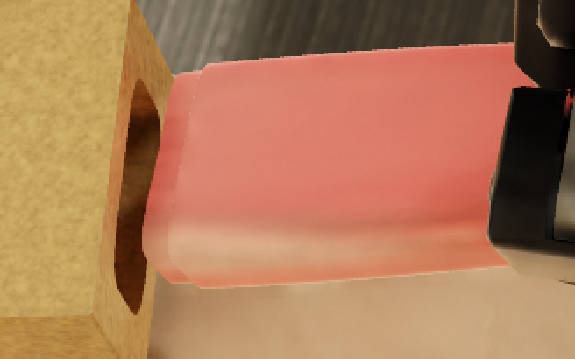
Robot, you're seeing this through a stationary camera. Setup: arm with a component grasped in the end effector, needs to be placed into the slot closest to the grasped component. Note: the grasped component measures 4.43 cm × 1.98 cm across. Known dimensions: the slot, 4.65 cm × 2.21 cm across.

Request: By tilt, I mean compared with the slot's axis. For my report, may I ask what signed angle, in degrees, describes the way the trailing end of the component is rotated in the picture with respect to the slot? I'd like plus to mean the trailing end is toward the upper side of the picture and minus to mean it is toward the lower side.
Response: +2°

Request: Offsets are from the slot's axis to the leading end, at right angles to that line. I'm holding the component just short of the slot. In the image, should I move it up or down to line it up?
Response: down

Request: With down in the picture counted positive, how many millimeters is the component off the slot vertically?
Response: -3.5 mm

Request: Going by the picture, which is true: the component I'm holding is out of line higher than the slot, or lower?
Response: higher

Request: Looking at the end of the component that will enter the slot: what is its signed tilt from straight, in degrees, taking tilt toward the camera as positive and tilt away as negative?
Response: -13°

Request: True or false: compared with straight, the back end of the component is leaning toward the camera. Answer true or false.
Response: true
